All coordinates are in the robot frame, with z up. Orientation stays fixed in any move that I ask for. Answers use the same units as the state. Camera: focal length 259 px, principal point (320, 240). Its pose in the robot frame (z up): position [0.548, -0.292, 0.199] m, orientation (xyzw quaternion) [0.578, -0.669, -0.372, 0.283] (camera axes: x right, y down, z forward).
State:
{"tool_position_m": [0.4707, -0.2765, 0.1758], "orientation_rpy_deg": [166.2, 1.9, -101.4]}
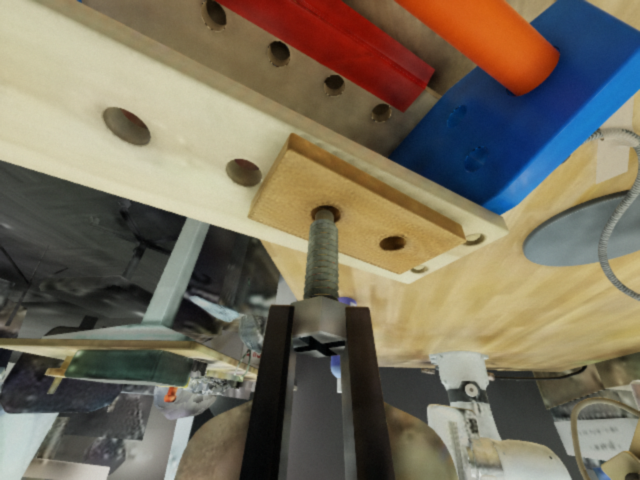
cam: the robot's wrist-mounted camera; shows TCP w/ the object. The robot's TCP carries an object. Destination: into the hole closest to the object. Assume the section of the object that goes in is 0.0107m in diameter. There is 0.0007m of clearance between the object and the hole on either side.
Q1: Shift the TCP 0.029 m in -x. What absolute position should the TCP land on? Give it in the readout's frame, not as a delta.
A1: [0.4417, -0.2765, 0.1758]

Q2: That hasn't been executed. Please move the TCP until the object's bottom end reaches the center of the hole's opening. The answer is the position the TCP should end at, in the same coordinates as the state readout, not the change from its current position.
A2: [0.4688, -0.2768, 0.1743]
